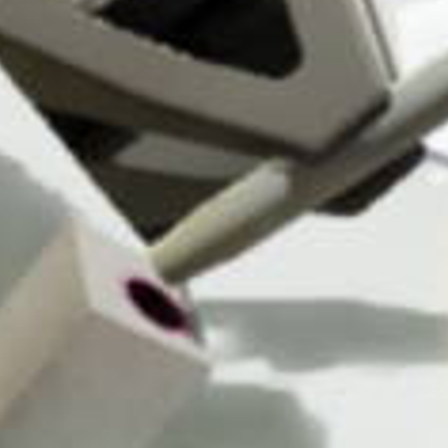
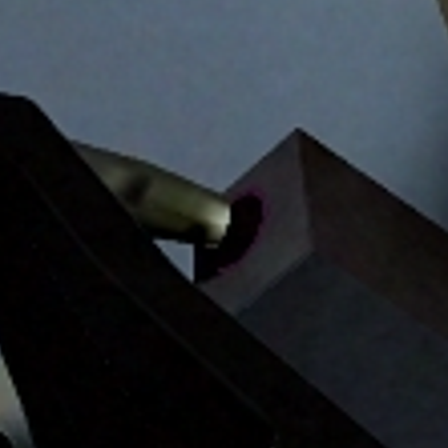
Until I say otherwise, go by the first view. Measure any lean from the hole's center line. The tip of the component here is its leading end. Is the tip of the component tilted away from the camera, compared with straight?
No

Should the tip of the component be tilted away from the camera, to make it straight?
Yes

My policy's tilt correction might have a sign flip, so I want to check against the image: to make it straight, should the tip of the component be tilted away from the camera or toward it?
The tip should be tilted away from the camera.

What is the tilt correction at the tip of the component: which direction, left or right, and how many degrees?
Right, 17°

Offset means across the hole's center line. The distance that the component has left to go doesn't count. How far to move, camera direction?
1.4 mm toward the camera.

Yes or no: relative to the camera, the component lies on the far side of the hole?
Yes

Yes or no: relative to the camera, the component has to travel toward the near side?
Yes

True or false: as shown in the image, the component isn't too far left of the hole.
False

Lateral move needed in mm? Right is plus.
2.7 mm

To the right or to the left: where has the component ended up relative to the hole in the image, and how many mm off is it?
To the left, 2.7 mm
